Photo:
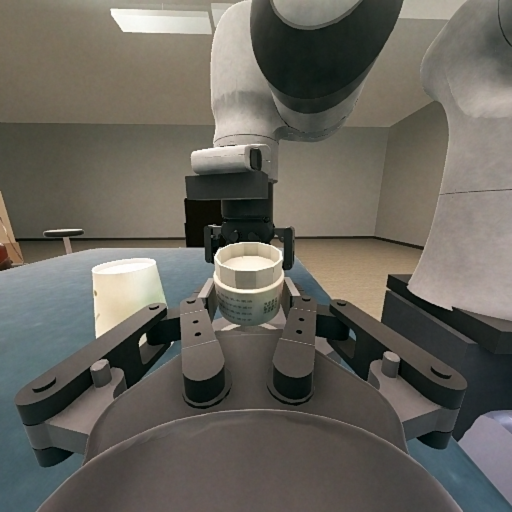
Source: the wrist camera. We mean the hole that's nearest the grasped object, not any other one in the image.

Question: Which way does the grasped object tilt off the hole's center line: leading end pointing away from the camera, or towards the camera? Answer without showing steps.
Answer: Away
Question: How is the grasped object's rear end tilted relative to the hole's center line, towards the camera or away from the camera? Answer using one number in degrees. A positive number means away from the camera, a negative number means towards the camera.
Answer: -11.8
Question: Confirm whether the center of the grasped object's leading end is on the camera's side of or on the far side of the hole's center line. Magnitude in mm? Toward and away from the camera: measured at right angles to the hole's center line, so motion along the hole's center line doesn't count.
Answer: Camera's side, 0.1 mm
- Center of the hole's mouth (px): (249, 343)
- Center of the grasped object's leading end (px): (249, 304)
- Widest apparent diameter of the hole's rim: 64 px
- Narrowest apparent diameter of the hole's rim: 44 px
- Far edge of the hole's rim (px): (249, 324)
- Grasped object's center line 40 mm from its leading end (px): (248, 259)
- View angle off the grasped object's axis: 50.6°
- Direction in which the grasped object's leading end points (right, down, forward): [0.00, 0.90, 0.43]
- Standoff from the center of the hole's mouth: 36.2 mm
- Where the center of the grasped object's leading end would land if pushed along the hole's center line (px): (250, 343)
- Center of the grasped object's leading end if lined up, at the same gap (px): (248, 304)
